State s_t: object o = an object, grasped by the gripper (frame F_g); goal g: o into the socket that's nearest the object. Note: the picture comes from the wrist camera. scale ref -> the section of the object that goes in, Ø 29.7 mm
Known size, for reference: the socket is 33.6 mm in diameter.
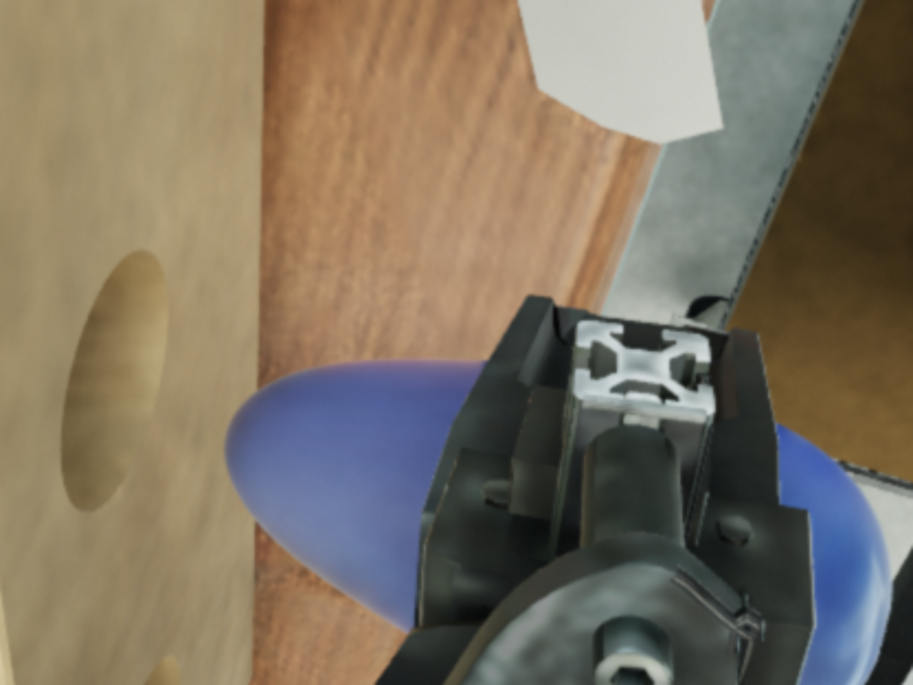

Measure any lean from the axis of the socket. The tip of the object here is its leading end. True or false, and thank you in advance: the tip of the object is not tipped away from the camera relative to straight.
False

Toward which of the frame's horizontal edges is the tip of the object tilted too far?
Toward the top edge

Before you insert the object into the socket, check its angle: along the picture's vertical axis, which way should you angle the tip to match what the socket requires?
Down

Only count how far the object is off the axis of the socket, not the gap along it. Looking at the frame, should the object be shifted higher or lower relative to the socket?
Higher

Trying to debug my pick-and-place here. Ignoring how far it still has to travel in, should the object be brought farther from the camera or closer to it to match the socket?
Closer

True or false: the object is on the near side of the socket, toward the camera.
False

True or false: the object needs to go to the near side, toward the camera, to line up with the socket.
True
